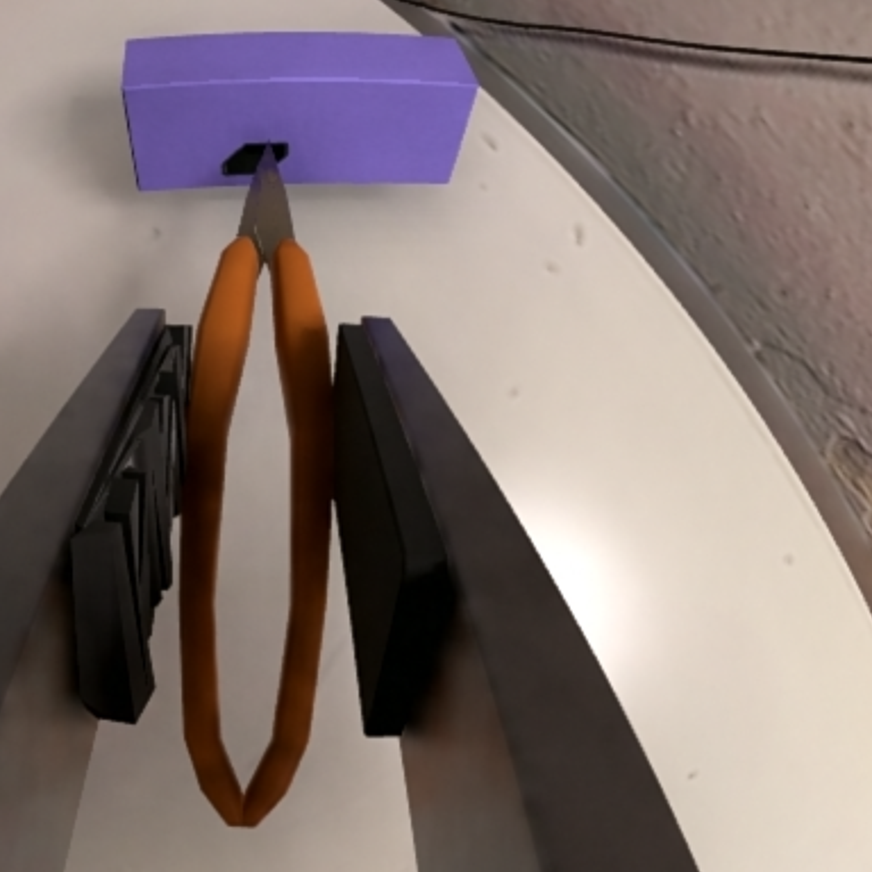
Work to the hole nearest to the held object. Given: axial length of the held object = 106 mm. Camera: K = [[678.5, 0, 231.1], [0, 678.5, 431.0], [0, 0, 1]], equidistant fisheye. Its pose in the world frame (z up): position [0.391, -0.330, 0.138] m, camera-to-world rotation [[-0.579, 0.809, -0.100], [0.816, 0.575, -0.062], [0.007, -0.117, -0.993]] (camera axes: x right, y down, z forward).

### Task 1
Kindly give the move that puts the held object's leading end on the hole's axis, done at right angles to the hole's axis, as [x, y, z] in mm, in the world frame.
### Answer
[2.8, -0.4, -5.6]

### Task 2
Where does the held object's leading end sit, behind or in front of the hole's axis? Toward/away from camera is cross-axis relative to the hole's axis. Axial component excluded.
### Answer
In front

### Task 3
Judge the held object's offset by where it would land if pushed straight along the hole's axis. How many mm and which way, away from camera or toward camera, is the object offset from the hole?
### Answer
6 mm toward the camera.

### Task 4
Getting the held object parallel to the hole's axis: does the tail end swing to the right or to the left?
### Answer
Right

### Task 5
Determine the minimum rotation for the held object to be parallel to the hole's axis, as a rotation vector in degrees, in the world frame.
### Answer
[-1, -1, 6]
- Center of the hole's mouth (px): [254, 159]
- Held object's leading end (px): [267, 140]
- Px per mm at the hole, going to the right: 5.4
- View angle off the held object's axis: 40 degrees
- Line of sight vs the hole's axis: 42 degrees
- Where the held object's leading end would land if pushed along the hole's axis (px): [266, 135]
